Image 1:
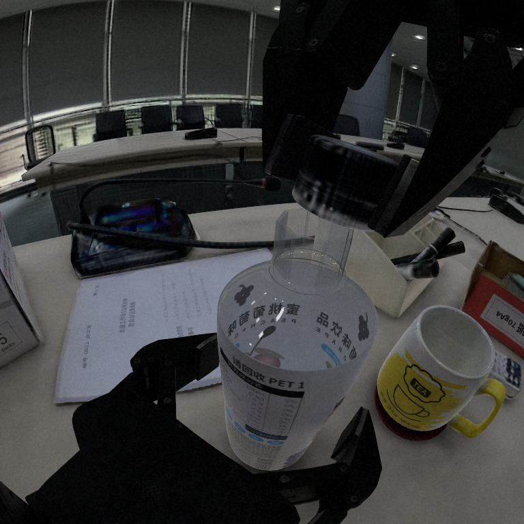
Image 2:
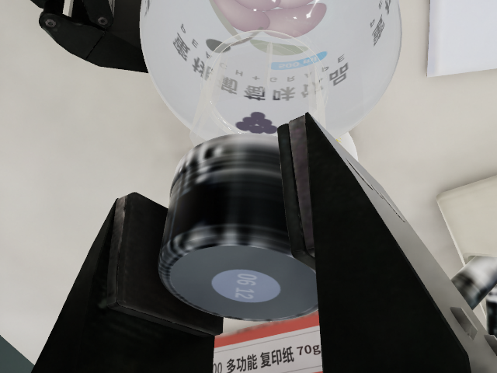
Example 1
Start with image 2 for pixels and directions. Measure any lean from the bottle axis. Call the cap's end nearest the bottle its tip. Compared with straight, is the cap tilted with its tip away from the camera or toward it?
It's tilted with its tip toward the camera.
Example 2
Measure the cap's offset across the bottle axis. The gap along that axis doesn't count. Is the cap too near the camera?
No
